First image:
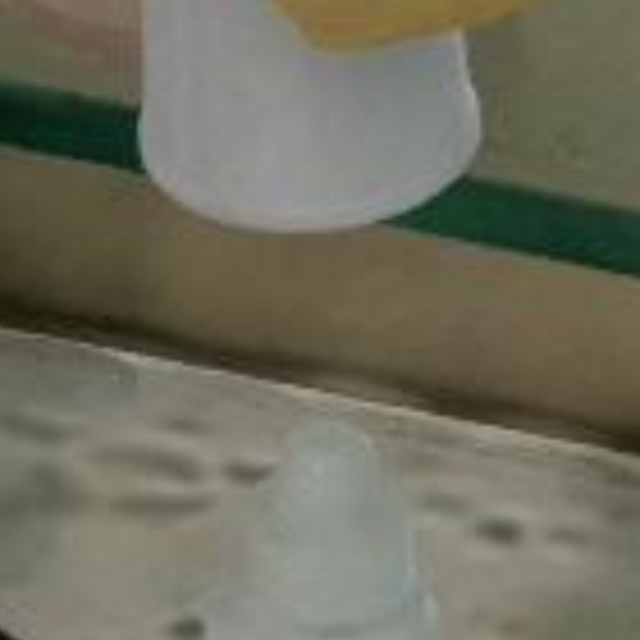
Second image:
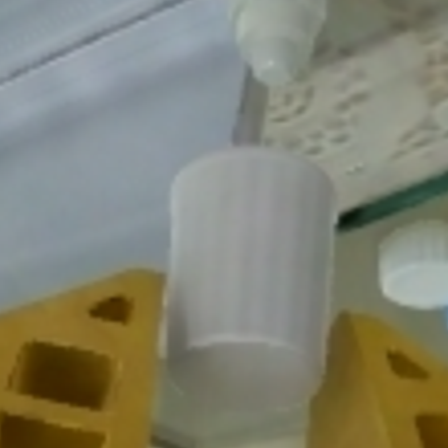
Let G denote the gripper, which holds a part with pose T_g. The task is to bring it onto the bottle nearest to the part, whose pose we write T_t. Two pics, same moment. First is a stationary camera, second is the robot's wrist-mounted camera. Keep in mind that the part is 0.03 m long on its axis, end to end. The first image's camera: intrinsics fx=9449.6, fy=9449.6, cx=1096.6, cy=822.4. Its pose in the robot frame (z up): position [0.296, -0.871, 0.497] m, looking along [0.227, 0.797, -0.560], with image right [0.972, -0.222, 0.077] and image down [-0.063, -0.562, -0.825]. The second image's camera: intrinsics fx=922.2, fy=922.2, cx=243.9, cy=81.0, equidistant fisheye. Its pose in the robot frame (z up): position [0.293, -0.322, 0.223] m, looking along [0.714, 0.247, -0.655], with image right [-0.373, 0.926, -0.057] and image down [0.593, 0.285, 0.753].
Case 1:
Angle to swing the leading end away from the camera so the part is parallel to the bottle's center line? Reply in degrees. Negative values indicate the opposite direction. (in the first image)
-3
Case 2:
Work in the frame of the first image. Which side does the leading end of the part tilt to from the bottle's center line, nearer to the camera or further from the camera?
further
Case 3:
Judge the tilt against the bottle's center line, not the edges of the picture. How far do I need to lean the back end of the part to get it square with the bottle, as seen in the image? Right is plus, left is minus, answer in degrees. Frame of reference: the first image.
5°
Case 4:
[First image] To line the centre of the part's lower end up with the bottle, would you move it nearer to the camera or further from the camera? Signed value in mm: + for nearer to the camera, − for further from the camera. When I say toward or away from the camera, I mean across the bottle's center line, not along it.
-3.7
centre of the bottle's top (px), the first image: [328, 436]
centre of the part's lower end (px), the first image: [310, 140]
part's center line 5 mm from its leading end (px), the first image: [306, 82]
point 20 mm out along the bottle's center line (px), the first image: [337, 206]
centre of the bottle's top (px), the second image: [274, 76]
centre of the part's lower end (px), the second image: [254, 200]
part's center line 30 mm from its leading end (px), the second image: [244, 380]
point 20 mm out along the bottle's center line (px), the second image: [269, 173]
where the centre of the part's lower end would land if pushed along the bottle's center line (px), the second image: [263, 61]
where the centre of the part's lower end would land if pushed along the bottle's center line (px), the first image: [299, 461]
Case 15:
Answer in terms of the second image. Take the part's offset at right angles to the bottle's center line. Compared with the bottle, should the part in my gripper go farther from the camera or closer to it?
It should go farther from the camera.
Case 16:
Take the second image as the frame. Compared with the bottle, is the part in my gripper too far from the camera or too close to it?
It's too close to the camera.
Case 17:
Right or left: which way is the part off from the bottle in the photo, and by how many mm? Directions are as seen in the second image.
Left, 2.1 mm
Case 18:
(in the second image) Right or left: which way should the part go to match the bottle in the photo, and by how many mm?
Right, 2.1 mm
